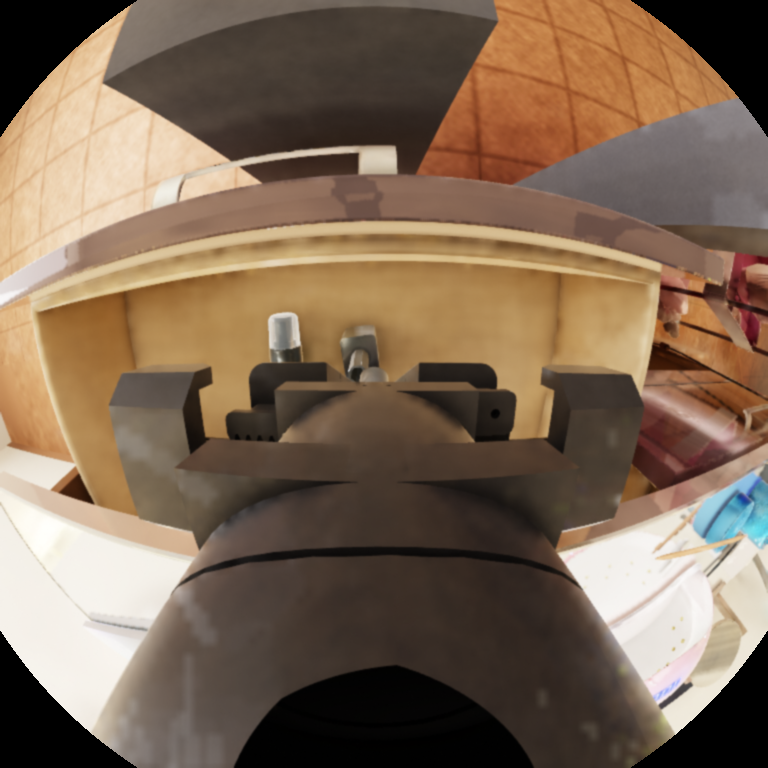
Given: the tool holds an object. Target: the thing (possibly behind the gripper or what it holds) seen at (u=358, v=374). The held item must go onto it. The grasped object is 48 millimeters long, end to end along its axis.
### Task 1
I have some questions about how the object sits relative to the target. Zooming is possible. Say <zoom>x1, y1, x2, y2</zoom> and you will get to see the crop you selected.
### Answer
<zoom>300, 330, 400, 430</zoom>
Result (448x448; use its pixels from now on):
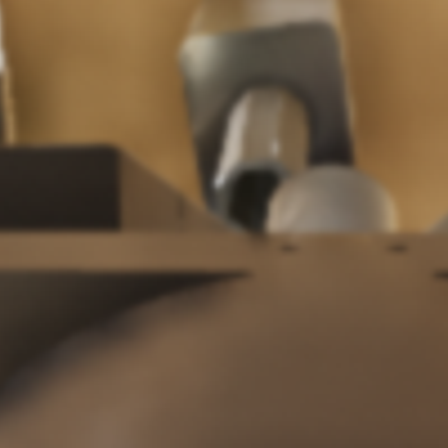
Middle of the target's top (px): [260, 200]
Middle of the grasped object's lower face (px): [332, 219]
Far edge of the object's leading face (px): [328, 270]
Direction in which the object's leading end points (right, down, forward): [-0.02, -0.56, 0.83]
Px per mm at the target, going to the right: 7.2
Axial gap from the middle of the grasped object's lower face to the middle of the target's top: 7.2 mm
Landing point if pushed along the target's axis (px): [331, 201]
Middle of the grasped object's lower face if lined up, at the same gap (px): [258, 218]
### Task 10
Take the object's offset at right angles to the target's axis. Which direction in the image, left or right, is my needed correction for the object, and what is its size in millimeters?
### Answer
Left, 9.9 mm
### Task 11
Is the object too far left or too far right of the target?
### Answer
right
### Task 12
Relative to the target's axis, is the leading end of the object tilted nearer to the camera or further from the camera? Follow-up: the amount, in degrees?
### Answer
Nearer, 13°
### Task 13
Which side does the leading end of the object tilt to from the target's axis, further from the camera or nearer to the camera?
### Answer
Nearer
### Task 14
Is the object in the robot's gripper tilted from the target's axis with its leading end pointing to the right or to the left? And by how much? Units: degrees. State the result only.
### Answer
0°
